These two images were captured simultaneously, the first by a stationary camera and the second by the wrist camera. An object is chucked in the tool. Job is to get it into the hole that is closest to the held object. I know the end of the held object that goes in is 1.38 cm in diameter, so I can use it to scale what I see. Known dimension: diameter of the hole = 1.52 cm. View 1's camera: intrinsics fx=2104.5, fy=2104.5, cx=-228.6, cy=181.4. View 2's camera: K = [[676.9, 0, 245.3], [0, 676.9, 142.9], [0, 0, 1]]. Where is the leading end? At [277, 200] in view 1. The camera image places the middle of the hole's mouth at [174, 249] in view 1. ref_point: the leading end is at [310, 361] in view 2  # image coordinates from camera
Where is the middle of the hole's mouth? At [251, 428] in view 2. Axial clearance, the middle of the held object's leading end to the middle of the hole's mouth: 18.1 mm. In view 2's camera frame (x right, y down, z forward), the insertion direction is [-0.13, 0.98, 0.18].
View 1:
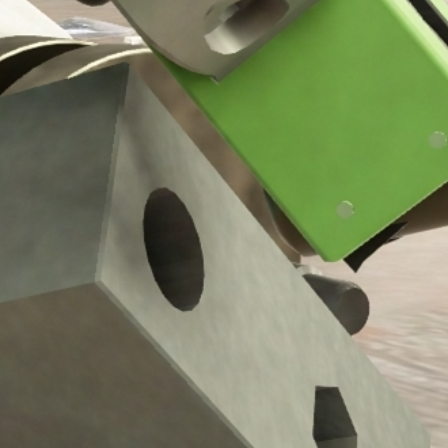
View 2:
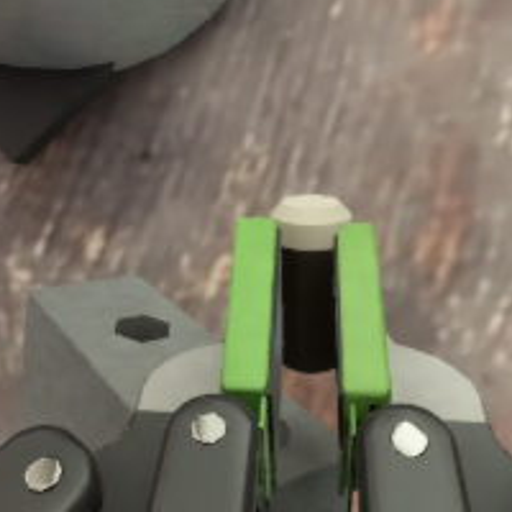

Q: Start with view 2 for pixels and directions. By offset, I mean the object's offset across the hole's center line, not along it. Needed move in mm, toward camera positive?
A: -3.9 mm
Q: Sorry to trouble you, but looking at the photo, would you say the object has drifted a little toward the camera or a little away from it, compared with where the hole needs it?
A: toward
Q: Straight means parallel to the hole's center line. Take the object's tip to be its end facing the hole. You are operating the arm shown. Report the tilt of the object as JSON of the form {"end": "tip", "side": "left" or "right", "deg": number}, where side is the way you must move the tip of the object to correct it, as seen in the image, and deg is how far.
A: {"end": "tip", "side": "left", "deg": 8}
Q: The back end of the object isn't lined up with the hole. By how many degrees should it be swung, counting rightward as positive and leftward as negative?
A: +8°
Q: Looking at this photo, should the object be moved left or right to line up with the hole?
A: It should be moved left.
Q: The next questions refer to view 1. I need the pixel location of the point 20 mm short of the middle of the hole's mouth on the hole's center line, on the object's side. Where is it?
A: [330, 214]
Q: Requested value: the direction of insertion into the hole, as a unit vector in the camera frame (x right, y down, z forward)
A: [-0.79, 0.22, 0.58]
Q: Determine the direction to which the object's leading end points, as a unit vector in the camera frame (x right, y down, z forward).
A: [-0.86, 0.23, 0.45]
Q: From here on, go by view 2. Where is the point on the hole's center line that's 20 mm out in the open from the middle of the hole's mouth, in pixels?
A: [265, 333]
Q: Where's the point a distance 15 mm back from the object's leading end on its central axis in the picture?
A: [310, 282]
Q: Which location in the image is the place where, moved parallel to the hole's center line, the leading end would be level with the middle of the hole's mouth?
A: [296, 450]
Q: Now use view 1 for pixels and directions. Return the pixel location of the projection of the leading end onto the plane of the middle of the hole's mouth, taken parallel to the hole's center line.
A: [134, 233]
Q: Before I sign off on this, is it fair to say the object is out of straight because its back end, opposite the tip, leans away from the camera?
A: Yes
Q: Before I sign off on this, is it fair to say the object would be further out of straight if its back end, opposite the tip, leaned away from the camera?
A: Yes
